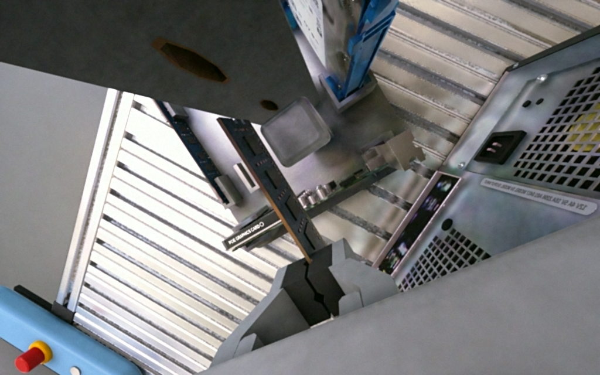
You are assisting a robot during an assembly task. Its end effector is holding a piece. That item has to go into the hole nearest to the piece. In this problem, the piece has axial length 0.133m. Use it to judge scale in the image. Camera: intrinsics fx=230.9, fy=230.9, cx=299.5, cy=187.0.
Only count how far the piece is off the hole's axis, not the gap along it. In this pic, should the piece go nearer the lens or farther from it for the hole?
Nearer

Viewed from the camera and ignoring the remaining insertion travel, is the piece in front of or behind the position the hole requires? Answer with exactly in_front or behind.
behind

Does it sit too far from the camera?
Yes.

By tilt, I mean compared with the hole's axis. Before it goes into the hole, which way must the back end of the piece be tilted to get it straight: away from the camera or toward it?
The back end must be tilted 5° toward the camera.

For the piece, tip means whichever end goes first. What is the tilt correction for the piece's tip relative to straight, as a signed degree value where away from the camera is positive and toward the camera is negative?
+5°

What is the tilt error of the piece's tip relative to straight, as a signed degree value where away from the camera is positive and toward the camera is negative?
-5°
